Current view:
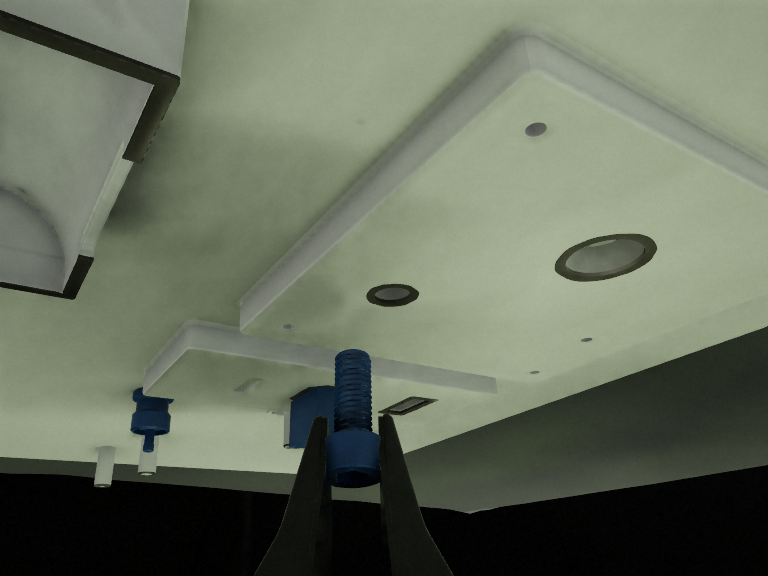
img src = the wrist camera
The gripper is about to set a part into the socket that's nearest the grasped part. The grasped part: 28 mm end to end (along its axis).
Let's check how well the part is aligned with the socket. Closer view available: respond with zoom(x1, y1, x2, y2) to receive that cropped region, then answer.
zoom(150, 200, 450, 500)
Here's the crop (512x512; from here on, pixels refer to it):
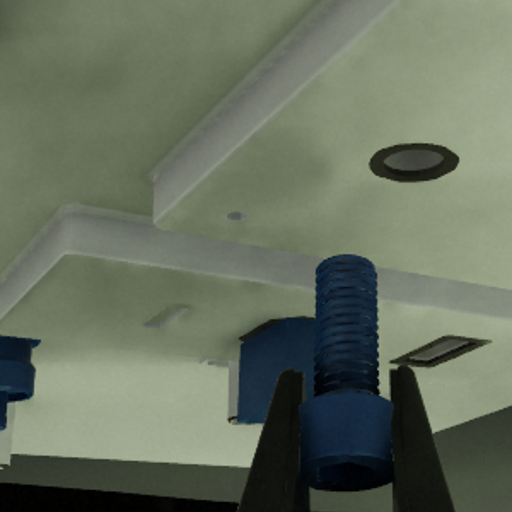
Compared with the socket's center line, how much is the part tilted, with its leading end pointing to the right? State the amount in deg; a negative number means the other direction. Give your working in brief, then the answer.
Leading end at [346, 270]
20 mm back along its center line: [347, 410]
If it were straight, that would be at [351, 419]
The difference has a component of 2.8 px to the left
At about 7.96 px/mm, that's 2.8 / 7.96 = 0.4 mm
Its rear end leans asin(0.4 / 20) = 1° that way, so its leading end points to the right
Answer: 1
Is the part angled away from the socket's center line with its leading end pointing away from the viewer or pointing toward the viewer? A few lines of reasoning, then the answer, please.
If it were straight, the part would be seen about 70° from end-on
It's seen about 60° from end-on
Its rear end leans 70 - 60 = 10° toward the viewer, so its leading end points away from the viewer
Answer: away
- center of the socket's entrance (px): [414, 163]
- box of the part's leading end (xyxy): [315, 254, 377, 285]
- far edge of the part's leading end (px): [347, 285]
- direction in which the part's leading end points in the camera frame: [-0.03, -0.80, 0.59]
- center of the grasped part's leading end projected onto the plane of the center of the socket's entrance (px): [343, 168]
